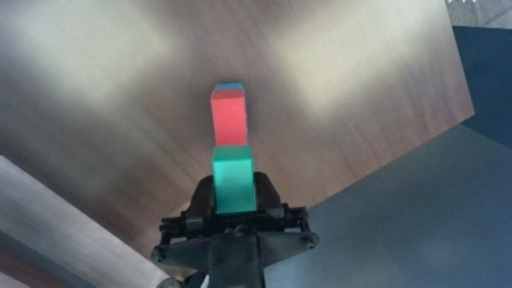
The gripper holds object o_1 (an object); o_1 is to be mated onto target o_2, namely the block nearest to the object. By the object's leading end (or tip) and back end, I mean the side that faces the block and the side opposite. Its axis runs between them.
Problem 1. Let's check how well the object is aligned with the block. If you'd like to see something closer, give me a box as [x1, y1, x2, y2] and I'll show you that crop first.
[110, 60, 300, 250]
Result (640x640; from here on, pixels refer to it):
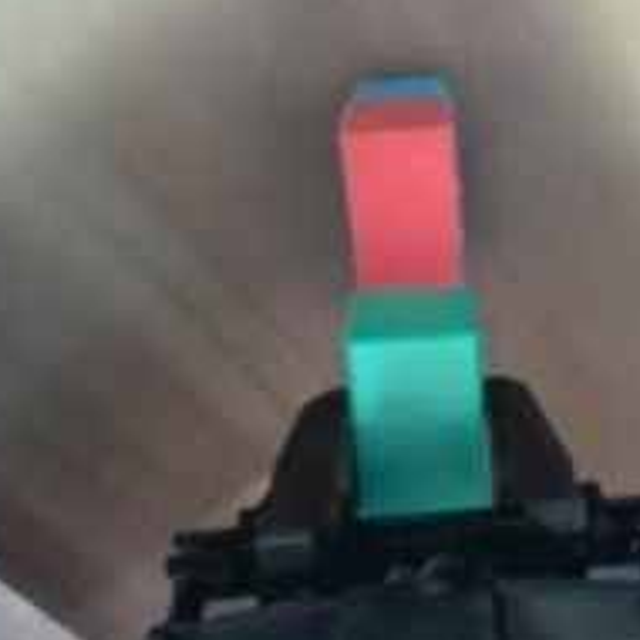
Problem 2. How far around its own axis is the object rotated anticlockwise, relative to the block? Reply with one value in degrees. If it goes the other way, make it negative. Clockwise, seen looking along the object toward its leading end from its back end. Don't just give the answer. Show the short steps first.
Across its leading end, its midline runs from [363, 396] to [477, 388]
Matched to the block, that would run from [363, 396] to [476, 387]
So it's rolled about 0°
So: 0
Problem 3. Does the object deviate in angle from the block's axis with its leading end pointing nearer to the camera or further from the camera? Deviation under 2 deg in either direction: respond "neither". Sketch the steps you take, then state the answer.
If it were straight, the object would be seen about 34° from end-on
It's seen about 30° from end-on
Its back end leans 34 - 30 = 4° nearer to the camera, so its leading end points further from the camera
So: further
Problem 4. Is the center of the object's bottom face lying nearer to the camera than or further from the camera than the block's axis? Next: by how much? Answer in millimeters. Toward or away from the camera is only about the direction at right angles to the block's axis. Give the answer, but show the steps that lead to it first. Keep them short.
Leading end at [420, 392], block at [405, 236]
Gap along the axis ≈ 25.4 mm
Pushed straight on, it lands at [419, 341]
Its miss has a component of 104.7 px further from the camera
Scale that way ≈ 3.22 px/mm
Offset = 104.7 / 3.22 = 32.5 mm
So: further, 32.5 mm
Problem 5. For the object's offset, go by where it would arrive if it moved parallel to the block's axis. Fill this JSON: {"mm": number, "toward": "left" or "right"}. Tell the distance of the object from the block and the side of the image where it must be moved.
{"mm": 3.3, "toward": "left"}
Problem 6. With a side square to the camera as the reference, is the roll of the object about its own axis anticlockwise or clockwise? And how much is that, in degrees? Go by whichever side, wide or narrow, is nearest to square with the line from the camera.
anticlockwise, 3 deg
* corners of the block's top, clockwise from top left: [337, 131], [453, 124], [465, 329], [362, 337]
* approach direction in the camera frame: [-0.09, -0.45, 0.89]
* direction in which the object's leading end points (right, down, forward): [-0.08, -0.38, 0.92]
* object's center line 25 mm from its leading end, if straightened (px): [421, 452]
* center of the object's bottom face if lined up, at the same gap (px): [405, 279]
